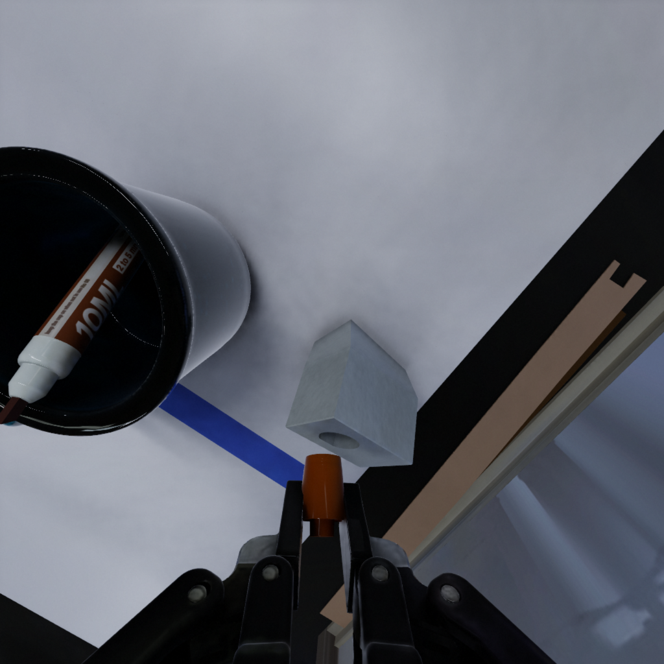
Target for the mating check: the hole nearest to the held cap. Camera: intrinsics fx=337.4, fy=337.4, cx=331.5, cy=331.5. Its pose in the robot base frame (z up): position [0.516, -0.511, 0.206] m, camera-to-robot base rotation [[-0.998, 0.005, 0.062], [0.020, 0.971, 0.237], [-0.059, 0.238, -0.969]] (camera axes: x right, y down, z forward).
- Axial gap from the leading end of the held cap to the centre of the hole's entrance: 10.0 mm
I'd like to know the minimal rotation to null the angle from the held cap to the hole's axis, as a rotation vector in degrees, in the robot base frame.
[4, 9, -8]
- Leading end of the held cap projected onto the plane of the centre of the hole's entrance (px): x=328, y=434
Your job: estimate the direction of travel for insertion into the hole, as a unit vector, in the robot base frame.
[-0.19, -0.62, -0.76]
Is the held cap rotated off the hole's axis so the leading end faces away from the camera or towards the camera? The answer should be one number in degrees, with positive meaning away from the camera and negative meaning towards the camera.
-3
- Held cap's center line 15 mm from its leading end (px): x=322, y=497
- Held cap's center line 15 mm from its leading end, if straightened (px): x=314, y=495
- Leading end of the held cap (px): x=323, y=457
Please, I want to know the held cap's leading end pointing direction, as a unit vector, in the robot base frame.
[0.02, -0.69, -0.73]
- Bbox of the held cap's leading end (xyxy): [305, 453, 341, 461]
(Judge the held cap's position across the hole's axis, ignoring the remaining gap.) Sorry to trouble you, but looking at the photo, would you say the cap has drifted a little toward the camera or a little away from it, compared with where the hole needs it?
toward
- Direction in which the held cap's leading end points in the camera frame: [0.01, -0.84, 0.54]
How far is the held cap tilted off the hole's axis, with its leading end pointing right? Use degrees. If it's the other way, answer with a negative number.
-13
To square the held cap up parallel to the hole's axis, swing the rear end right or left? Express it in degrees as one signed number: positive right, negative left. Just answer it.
-13
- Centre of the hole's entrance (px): x=338, y=440
